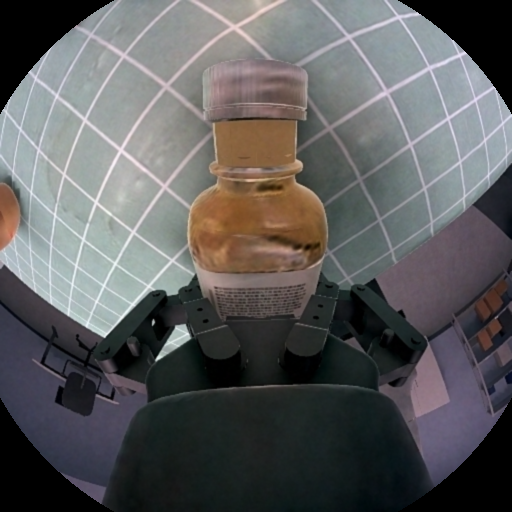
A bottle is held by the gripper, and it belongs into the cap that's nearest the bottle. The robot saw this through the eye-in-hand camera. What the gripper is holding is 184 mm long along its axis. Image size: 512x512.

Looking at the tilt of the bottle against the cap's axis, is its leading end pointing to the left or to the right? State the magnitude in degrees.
1 degree left
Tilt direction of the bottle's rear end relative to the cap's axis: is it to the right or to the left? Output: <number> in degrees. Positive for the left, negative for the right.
-1
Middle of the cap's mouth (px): (255, 117)
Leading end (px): (254, 119)
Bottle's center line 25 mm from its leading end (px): (256, 173)
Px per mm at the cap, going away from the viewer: 0.0
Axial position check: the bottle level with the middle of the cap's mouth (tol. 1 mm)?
Yes
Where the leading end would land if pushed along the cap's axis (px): (254, 117)
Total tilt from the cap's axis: 1 degree
